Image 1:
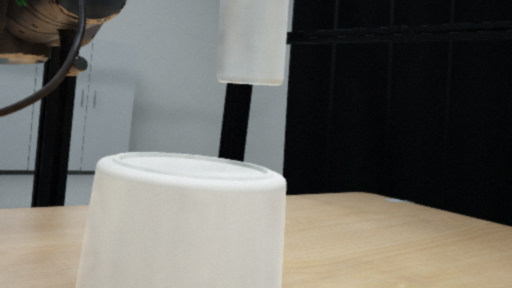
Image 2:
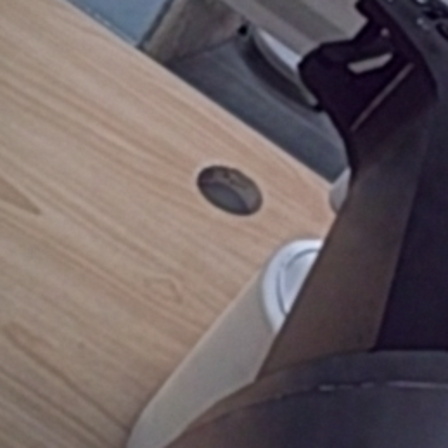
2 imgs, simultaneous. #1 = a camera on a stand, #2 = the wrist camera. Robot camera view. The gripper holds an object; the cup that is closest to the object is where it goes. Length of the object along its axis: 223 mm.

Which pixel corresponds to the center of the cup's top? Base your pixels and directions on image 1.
(194, 167)
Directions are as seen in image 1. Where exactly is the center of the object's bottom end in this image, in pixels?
(249, 83)
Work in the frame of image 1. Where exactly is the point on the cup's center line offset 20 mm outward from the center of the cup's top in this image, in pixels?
(200, 110)
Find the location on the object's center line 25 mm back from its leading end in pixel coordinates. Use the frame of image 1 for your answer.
(253, 13)
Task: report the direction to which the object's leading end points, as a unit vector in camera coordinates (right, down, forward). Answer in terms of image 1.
[-0.06, 0.99, 0.14]
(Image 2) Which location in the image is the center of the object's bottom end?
(352, 212)
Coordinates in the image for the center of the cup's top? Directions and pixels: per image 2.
(342, 306)
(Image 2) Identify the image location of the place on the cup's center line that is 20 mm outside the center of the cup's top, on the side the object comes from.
(372, 268)
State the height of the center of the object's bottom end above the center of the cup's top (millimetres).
31.8 mm
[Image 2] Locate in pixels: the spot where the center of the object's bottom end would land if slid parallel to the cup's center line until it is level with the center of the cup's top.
(305, 273)
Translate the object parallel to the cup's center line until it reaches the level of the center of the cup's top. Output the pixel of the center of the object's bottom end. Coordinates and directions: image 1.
(240, 169)
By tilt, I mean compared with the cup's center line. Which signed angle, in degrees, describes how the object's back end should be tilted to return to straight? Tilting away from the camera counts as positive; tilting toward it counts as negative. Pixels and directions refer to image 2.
-2°
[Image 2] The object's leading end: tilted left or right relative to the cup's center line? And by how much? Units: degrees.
Left, 5°
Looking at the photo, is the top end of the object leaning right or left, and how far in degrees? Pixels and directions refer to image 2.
Right, 5°
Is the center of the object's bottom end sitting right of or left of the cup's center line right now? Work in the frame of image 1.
Right
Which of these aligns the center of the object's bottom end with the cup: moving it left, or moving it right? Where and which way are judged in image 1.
Left
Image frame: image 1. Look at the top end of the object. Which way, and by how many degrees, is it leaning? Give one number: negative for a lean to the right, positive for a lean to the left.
+4°
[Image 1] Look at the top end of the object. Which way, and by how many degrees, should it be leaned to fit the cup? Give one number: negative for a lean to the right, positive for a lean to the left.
-4°
